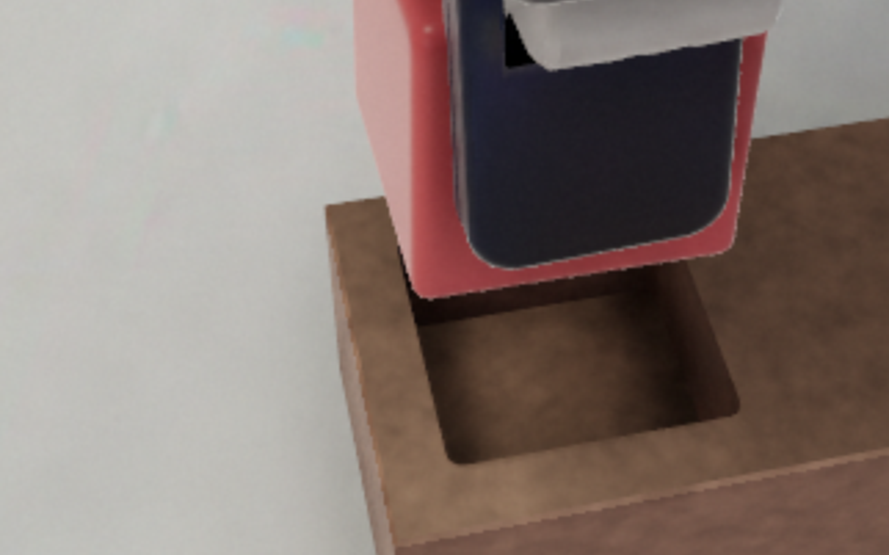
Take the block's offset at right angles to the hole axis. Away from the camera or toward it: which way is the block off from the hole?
toward
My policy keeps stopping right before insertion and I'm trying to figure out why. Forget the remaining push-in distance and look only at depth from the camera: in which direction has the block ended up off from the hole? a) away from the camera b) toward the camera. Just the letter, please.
b
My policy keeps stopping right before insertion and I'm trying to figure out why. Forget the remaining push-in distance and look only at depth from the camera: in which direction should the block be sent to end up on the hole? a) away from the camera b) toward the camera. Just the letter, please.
a
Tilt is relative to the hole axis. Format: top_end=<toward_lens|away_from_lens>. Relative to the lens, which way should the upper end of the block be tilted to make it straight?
top_end=toward_lens
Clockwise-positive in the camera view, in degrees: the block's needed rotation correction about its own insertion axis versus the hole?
2°
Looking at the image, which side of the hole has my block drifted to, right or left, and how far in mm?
Left, 3.2 mm
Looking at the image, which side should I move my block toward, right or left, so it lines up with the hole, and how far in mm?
Right, 3.2 mm
